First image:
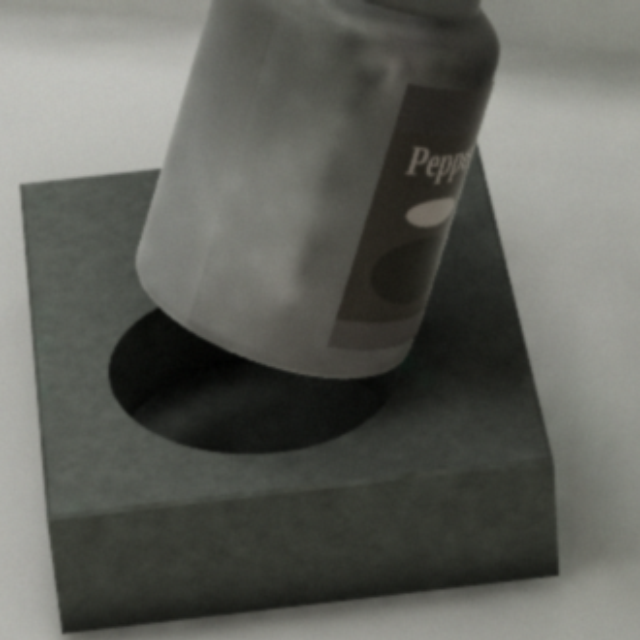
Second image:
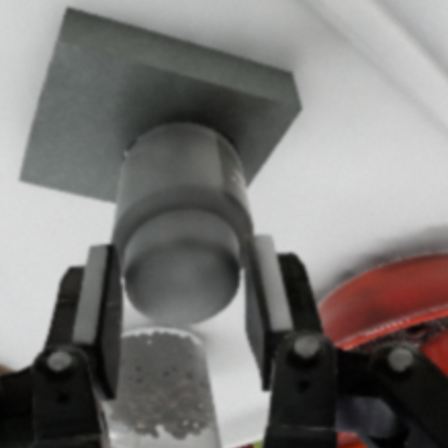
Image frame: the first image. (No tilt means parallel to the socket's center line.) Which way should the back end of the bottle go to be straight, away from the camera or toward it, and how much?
Toward the camera, 11 degrees.
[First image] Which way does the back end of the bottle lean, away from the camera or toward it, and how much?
Away from the camera, 11 degrees.
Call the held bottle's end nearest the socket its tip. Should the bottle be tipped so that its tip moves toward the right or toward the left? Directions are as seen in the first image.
Its tip should move toward the right.
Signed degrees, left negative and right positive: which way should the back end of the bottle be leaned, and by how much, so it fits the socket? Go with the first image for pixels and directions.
-22°
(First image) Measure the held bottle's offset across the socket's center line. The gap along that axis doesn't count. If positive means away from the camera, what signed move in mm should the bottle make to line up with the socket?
-2 mm
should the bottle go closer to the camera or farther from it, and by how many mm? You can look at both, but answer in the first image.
closer to the camera, 2 mm
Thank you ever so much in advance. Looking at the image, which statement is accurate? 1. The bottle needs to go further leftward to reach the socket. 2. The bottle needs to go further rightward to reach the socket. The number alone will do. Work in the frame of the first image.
1
